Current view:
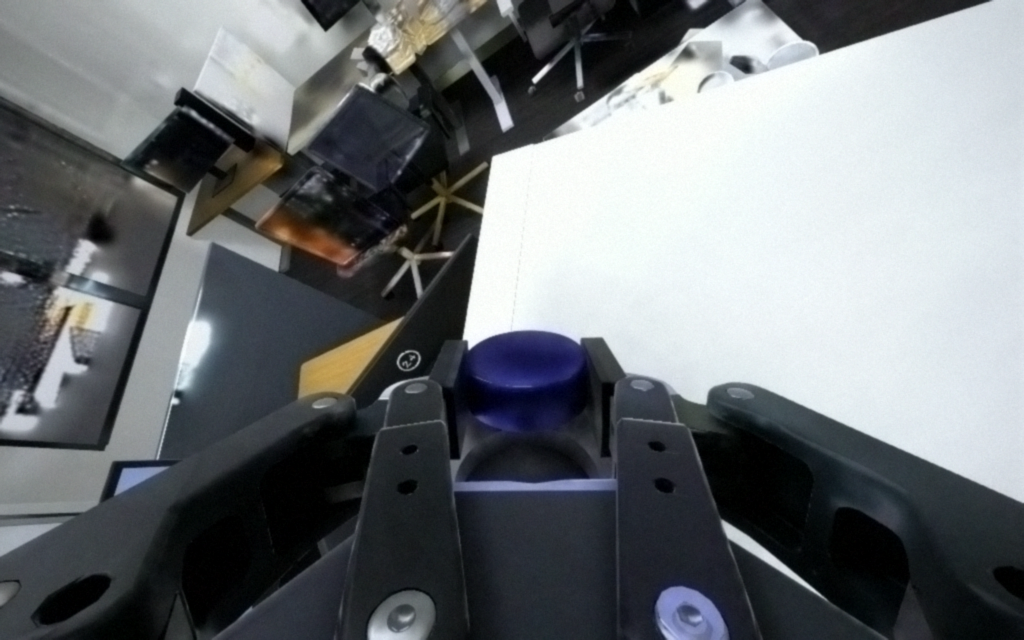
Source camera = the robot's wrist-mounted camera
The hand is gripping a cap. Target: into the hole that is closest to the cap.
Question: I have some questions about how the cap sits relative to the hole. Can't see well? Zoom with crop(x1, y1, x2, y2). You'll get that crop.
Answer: crop(300, 270, 670, 640)
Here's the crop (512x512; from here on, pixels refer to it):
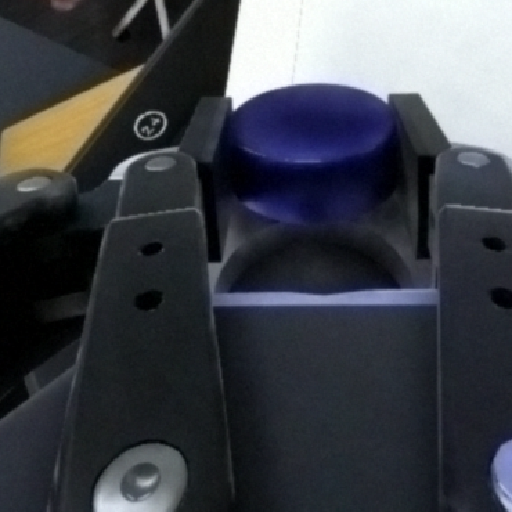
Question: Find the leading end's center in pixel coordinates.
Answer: (313,173)
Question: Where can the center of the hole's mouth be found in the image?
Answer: (314,295)
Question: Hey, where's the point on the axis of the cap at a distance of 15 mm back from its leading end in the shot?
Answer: (311,120)
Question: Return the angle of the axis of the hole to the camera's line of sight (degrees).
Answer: 31 degrees
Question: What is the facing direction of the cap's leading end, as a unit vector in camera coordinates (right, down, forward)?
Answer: [0.04, 0.92, 0.40]
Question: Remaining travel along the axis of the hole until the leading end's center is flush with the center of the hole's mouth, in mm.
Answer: 6 mm
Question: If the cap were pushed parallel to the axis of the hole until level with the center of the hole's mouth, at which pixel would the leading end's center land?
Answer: (313,190)
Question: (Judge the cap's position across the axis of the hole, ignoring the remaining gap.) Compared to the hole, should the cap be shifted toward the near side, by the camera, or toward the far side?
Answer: Toward the near side, 29 mm.
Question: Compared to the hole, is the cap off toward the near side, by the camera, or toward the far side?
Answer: Toward the far side, 29 mm.
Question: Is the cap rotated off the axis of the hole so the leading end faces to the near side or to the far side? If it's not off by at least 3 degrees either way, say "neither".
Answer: near side
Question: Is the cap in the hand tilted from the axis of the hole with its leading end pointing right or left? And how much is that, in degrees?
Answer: 0 degrees
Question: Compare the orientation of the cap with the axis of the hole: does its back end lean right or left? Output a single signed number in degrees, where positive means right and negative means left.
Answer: 0
